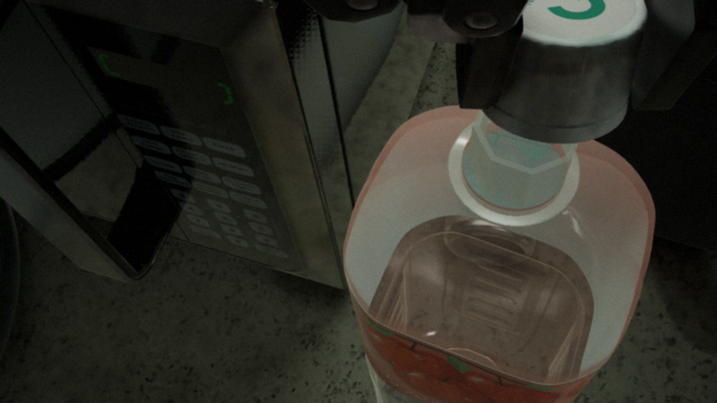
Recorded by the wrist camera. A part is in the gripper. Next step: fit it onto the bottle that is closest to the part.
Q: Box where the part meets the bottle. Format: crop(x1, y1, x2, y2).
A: crop(380, 0, 640, 260)
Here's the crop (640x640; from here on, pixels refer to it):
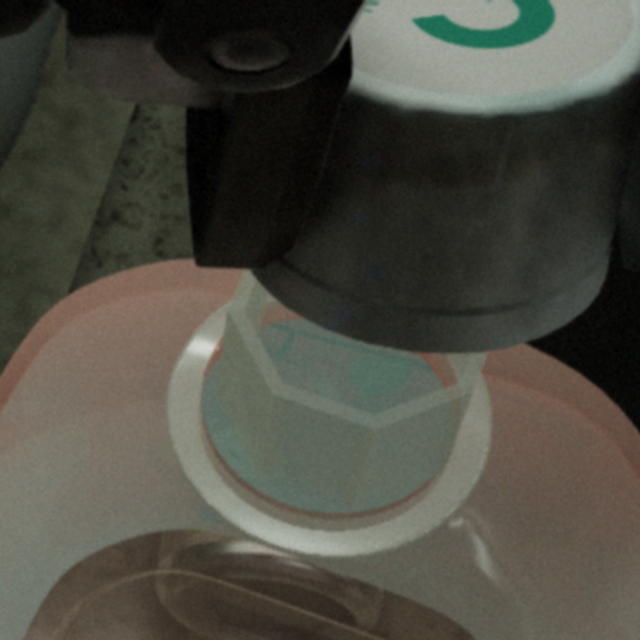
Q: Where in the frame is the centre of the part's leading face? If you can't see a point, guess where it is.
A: (420, 243)
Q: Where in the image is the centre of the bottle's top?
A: (367, 308)
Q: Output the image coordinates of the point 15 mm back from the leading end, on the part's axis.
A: (445, 94)
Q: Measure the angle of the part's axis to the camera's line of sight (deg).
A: 54
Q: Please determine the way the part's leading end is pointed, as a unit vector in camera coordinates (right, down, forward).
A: [0.03, 0.72, 0.70]
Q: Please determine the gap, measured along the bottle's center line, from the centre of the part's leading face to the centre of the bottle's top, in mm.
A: 12.7
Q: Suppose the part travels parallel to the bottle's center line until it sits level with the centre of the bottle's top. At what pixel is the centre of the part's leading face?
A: (398, 318)
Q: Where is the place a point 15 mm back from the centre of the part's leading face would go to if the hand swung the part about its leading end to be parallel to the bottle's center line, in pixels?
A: (449, 141)
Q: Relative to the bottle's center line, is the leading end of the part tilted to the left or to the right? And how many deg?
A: 5° right
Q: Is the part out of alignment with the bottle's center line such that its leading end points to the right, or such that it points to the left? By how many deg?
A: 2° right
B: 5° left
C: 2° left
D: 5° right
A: D
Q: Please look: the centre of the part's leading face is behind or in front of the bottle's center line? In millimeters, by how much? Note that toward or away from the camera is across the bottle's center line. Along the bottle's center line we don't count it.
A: 0.3 mm in front
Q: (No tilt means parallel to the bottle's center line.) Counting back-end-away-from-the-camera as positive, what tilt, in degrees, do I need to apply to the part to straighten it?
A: -20 degrees
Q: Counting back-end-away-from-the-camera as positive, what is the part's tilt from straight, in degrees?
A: 20 degrees
